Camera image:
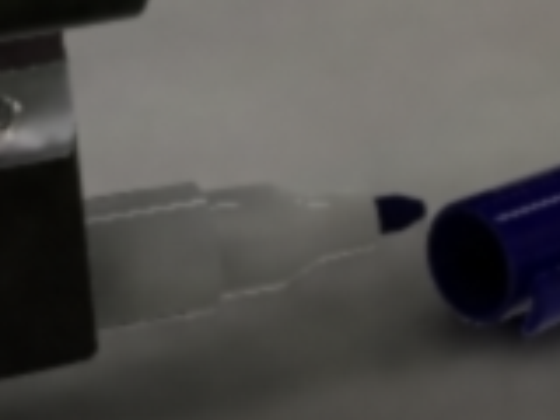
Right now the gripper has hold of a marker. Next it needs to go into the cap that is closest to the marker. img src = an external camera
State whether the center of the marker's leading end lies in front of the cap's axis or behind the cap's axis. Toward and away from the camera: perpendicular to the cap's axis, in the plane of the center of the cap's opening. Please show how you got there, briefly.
Leading end at (426, 207), cap at (469, 264)
Gap along the axis ≈ 6.1 mm
Pushed straight in, it lands at (463, 194)
Its miss has a component of 17.4 px toward the viewer
Scale that way ≈ 5.56 px/mm
Offset = 17.4 / 5.56 = 3.1 mm
So: in front
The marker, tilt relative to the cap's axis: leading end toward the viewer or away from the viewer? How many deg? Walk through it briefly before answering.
If it were straight, the marker would be seen about 49° from end-on
It's seen about 68° from end-on
Its back end leans 68 - 49 = 19° away from the viewer, so its leading end points toward the viewer
So: toward, 19°
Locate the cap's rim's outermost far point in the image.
(435, 275)
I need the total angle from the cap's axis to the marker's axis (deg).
21°
